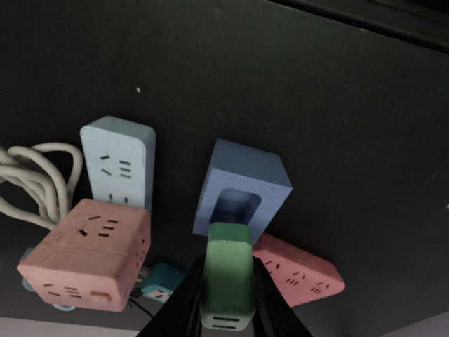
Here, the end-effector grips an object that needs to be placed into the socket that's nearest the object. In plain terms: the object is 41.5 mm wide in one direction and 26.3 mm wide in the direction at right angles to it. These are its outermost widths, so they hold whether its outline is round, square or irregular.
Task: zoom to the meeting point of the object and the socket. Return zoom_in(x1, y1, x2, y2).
zoom_in(130, 147, 320, 337)
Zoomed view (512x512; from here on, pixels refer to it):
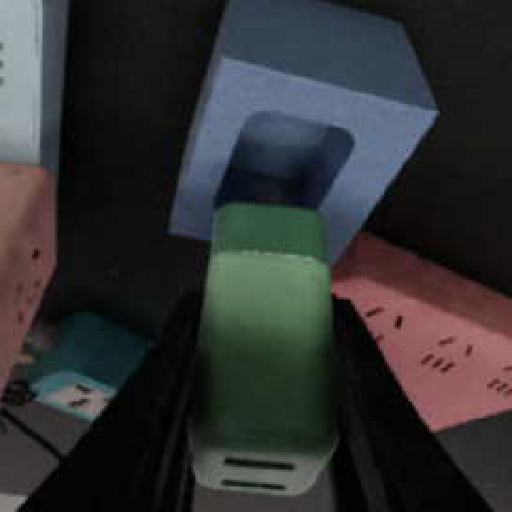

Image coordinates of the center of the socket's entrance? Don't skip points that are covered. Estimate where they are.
(279, 176)

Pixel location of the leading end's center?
(268, 195)

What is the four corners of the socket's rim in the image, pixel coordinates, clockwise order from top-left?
(250, 105), (363, 132), (303, 233), (208, 213)

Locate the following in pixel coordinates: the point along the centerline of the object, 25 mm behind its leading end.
(264, 283)

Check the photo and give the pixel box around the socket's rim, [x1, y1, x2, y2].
[208, 105, 363, 233]

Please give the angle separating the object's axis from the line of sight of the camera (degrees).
56°

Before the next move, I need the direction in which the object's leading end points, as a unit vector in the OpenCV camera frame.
[0.06, -0.64, 0.77]

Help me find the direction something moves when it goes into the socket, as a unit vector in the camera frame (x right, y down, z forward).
[0.03, -0.58, 0.82]

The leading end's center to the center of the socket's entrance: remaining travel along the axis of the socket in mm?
2.8 mm

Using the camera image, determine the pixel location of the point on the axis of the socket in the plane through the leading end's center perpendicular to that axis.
(279, 184)

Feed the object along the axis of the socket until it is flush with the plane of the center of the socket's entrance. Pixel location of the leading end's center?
(268, 187)

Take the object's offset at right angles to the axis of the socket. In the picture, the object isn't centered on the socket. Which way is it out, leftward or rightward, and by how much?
Leftward, 3.1 mm

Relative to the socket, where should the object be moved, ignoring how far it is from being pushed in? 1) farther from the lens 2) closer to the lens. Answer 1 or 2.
2

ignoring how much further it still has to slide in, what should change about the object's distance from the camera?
make it closer

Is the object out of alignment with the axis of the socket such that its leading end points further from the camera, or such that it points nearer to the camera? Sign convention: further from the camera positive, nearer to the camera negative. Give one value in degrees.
-4

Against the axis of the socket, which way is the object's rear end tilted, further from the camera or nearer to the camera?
Further

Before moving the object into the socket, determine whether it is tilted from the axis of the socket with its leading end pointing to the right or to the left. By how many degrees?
Right, 2°

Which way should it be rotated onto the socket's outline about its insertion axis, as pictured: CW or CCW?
CW

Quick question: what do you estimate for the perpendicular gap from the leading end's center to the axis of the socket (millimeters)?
5.8 mm
